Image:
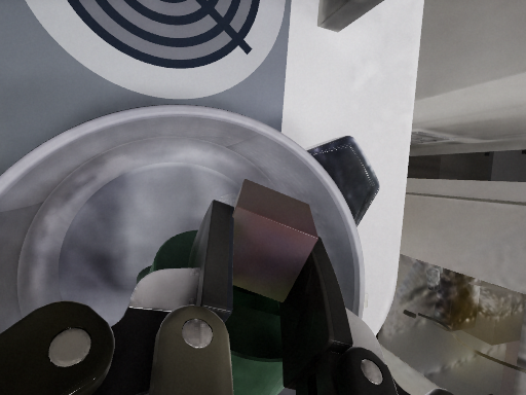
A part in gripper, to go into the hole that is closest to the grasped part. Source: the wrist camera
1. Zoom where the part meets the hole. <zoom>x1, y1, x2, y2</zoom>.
<zoom>160, 160, 360, 360</zoom>
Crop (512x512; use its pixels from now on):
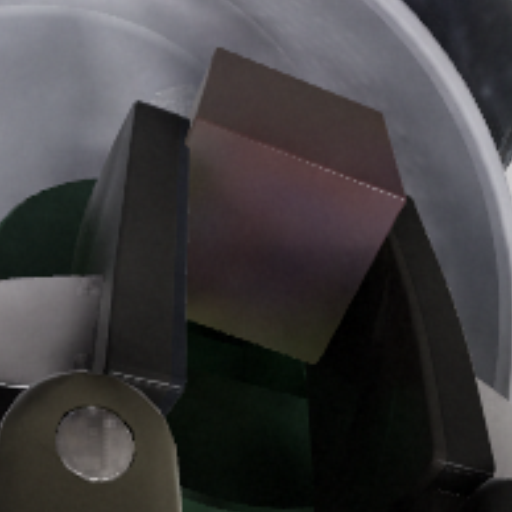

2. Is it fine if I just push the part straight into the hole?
No. Tilt the part's rear end 2.6° to the right, pivoting on its leading end. Roll it 9.8° anticlockwise, as seen from its rear end. Shift the part 2 mm further from the camera. Then guide it straight in.

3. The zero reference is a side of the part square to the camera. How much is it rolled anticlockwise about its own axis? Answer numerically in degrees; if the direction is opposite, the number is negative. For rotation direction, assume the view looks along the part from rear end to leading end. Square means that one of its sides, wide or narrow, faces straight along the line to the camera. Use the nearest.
+9.9

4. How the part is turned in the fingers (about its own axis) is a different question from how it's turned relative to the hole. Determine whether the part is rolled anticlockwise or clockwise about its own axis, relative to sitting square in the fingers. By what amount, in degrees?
Clockwise, 9.6°

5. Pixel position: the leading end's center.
(228, 272)

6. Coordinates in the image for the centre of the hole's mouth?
(212, 308)

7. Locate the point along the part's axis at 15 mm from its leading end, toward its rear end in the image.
(270, 181)

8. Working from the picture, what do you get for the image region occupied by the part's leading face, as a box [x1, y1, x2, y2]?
[120, 195, 316, 367]

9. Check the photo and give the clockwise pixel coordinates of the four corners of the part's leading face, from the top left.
(155, 195), (311, 254), (316, 367), (120, 297)

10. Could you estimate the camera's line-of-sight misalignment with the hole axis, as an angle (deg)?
55.9°

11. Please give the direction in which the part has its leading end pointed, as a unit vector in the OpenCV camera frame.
[-0.38, 0.86, 0.34]

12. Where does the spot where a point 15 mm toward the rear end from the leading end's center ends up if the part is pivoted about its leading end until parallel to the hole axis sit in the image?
(276, 182)

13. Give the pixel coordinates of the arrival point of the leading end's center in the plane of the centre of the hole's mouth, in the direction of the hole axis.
(205, 315)

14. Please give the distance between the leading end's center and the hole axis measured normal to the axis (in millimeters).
2 mm
